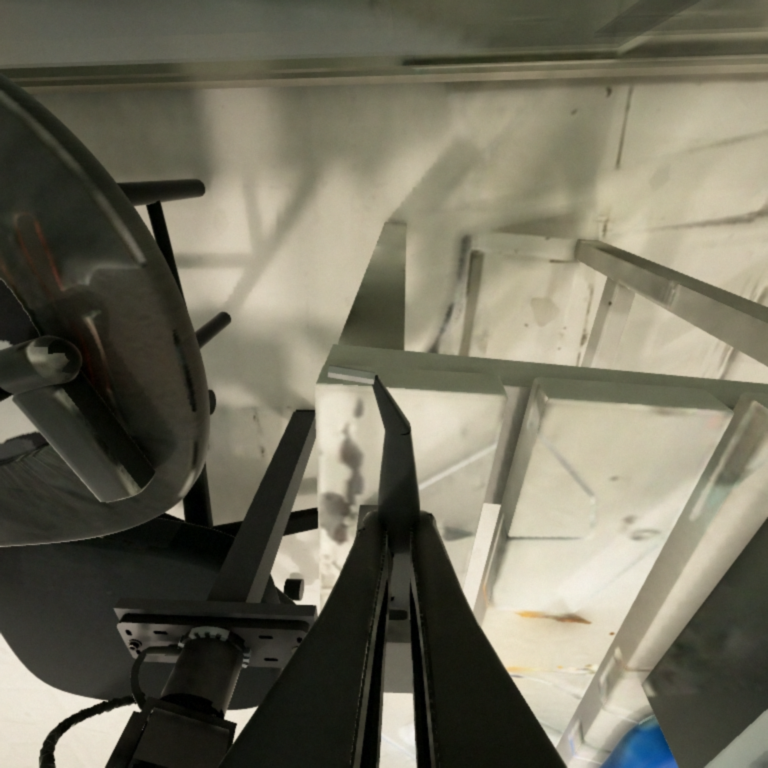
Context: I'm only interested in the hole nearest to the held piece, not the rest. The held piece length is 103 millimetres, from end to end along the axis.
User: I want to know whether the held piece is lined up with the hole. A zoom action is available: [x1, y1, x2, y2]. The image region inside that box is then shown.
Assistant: [330, 520, 470, 660]
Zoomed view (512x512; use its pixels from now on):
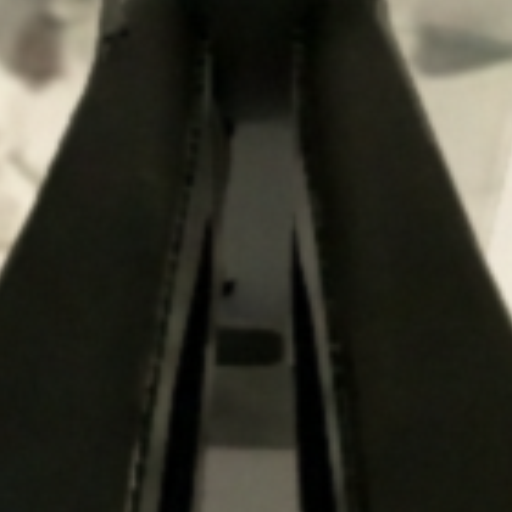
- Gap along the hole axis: 2.8 mm
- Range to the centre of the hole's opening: 15.2 cm
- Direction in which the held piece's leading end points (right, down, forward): [0.04, 0.71, 0.70]

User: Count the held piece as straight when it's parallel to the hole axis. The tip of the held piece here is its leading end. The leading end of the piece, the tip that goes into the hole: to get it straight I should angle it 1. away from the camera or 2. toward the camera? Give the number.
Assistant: 2

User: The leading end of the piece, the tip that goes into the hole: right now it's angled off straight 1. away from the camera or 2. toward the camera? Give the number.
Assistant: 1

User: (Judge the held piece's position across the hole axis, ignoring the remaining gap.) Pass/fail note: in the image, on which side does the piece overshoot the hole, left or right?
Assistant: Right

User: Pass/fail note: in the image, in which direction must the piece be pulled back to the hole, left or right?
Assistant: Left

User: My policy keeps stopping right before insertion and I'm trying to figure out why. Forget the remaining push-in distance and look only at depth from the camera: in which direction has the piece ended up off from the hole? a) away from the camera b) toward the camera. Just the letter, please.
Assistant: a
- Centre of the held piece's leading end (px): [255, 307]
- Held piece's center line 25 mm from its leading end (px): [252, 196]
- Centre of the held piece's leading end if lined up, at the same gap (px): [228, 326]
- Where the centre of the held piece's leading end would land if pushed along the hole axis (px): [256, 327]
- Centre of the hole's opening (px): [229, 346]
